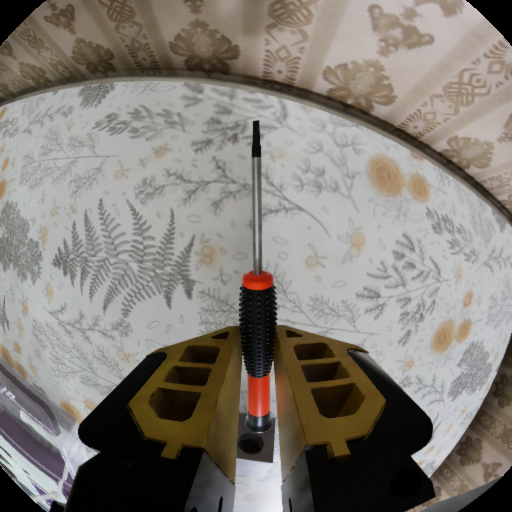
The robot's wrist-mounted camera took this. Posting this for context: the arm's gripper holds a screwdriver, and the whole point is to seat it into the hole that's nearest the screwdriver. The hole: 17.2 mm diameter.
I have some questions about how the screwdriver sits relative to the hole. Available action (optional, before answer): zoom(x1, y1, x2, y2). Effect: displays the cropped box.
zoom(200, 360, 310, 470)
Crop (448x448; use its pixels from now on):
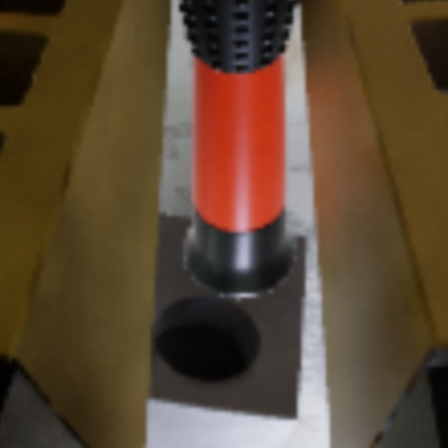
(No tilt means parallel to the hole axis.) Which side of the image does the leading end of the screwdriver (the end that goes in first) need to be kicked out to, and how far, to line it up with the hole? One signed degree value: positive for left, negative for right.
10°
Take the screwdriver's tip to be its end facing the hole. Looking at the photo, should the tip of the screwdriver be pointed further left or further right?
It should be pointed further left.
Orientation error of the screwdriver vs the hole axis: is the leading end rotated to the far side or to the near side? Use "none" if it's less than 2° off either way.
Far side
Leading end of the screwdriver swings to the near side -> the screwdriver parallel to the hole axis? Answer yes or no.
Yes
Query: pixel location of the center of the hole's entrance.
[207, 337]
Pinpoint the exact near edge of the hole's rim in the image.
[190, 378]
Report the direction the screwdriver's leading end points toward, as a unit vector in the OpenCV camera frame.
[0.01, 0.95, 0.31]
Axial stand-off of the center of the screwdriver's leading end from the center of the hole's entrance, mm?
26.4 mm
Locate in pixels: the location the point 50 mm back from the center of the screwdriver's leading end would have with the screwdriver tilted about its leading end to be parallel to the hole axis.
[324, 19]
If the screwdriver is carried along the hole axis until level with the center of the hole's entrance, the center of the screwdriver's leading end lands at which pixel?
[209, 333]
